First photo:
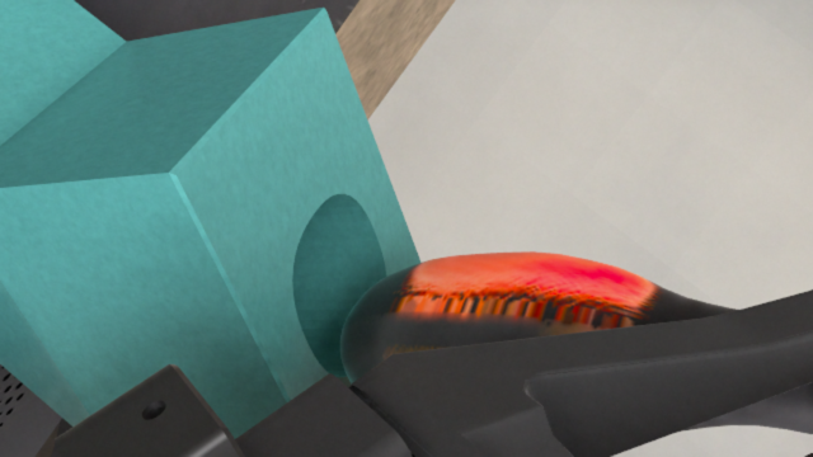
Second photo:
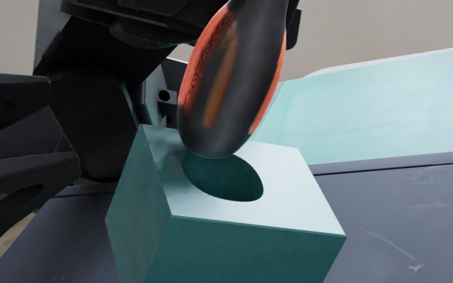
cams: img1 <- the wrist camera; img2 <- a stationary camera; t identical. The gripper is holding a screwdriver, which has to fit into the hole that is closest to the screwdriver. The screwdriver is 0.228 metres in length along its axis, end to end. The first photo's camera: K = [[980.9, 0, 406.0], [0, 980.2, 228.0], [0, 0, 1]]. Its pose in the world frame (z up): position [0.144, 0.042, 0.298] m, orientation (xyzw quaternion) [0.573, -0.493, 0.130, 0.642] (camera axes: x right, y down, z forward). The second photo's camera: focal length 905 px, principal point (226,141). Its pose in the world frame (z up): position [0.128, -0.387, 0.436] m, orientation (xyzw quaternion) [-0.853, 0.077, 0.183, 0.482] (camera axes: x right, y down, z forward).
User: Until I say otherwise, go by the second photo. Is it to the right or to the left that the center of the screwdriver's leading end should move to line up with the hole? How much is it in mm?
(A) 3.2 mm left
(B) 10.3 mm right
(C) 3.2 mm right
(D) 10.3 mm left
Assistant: B
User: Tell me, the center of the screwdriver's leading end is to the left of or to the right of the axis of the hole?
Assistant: Left
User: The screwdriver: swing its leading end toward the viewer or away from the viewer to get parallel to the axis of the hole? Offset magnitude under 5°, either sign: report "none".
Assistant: Away
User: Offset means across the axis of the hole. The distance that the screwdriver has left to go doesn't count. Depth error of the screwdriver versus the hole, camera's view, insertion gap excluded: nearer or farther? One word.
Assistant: farther
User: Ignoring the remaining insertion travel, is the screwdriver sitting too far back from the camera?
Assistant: Yes.
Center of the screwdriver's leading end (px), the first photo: (364,342)
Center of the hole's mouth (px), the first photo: (343,284)
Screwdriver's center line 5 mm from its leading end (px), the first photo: (386,344)
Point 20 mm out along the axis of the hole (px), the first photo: (441,282)
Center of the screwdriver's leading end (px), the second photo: (202,149)
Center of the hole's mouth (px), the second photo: (222,173)
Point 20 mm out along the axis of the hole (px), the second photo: (241,130)
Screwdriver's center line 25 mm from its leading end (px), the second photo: (225,90)
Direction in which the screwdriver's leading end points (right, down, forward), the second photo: [-0.34, 0.86, 0.38]
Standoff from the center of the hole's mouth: 4.6 mm
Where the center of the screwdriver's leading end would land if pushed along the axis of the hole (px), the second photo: (198,159)
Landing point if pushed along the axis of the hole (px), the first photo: (342,342)
